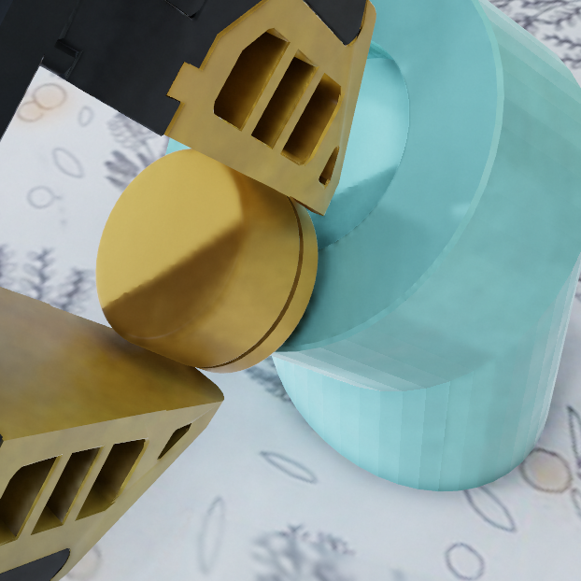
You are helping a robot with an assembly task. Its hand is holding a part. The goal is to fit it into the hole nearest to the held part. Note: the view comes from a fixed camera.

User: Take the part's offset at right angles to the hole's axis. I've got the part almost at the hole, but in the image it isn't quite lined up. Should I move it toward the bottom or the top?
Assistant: top

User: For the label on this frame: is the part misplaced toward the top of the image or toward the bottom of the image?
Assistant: Bottom

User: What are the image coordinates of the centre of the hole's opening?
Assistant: (308, 142)

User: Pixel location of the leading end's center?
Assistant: (238, 276)

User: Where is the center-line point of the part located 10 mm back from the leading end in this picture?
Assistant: (193, 256)

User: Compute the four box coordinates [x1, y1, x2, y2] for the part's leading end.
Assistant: [165, 182, 319, 373]

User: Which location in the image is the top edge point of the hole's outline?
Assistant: (360, 36)

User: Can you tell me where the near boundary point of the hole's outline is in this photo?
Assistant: (393, 176)

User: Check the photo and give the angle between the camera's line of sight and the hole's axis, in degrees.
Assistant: 45

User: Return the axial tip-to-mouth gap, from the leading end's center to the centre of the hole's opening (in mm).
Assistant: 3

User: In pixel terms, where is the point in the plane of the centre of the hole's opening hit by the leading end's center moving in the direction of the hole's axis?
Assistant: (251, 281)
